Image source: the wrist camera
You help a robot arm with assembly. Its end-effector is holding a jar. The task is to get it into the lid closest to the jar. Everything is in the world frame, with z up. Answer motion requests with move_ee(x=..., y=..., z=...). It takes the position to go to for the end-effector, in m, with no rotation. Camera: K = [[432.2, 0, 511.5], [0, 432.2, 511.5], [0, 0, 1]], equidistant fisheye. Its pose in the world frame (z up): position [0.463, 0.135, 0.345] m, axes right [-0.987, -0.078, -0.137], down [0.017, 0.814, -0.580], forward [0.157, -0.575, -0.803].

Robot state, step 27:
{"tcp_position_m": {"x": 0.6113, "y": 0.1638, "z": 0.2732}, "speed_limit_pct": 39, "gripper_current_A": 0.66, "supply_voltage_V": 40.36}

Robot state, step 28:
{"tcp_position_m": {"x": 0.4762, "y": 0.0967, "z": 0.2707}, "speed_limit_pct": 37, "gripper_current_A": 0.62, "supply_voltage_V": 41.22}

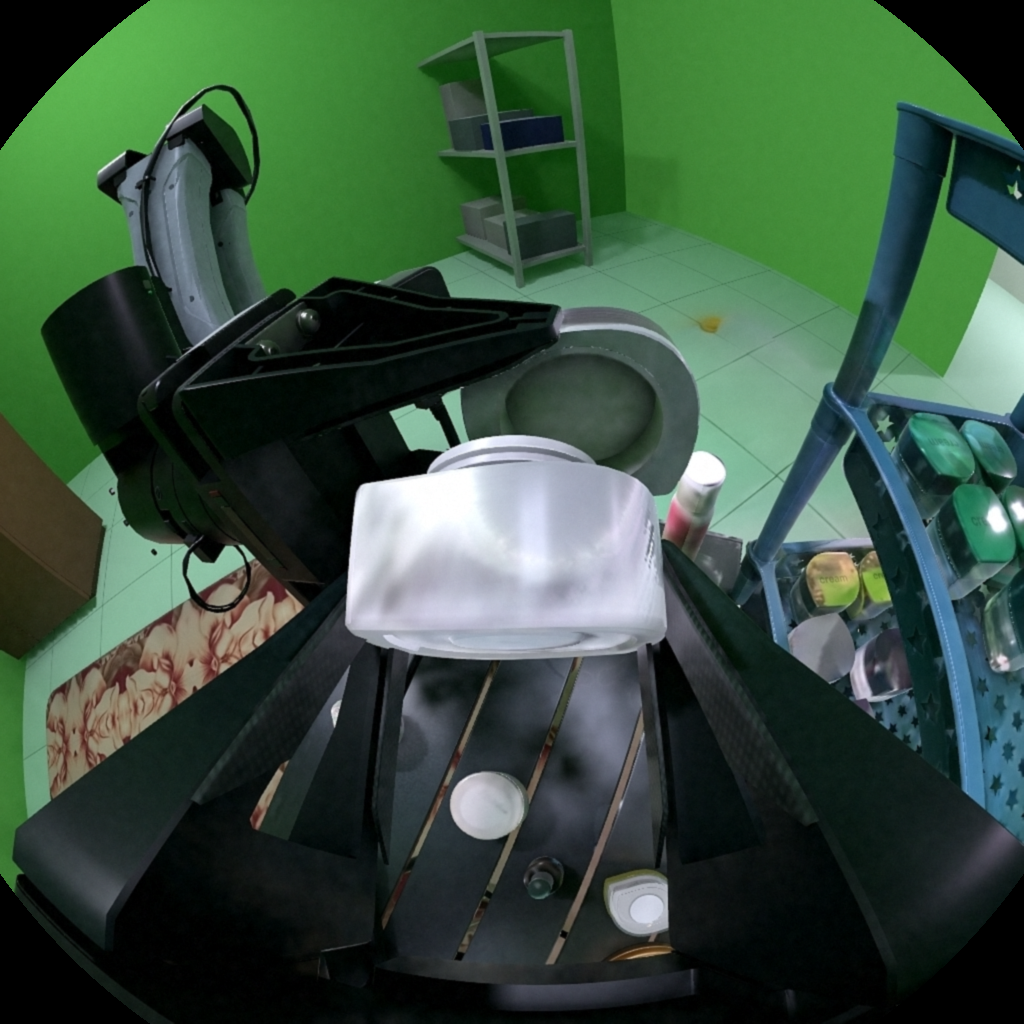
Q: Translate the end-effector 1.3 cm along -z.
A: move_ee(x=0.4762, y=0.0967, z=0.2577)
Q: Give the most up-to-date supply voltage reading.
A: 41.22 V
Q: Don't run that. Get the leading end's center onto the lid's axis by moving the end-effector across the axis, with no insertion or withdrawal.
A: move_ee(x=0.4618, y=0.0965, z=0.2720)
